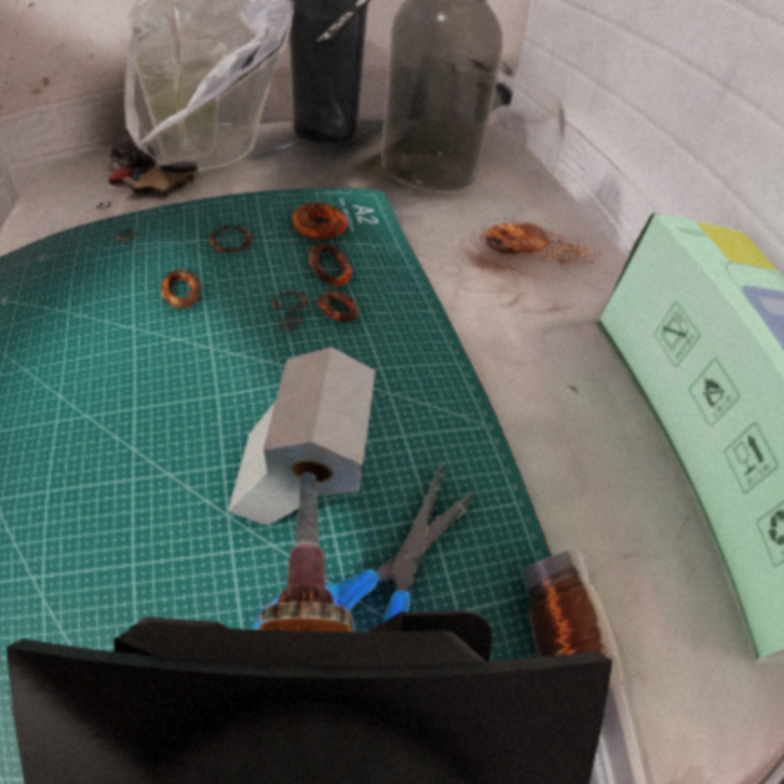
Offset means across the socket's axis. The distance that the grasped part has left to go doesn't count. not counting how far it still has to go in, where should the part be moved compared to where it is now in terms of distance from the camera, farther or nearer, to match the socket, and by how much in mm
farther, 5.6 mm
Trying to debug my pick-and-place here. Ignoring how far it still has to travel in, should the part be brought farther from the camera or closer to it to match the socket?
Farther
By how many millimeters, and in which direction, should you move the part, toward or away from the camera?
5.6 mm away from the camera
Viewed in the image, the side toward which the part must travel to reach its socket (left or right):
Right
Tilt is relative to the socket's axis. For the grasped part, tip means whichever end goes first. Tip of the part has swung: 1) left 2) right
1
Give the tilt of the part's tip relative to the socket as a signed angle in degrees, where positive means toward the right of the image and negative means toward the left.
-9°
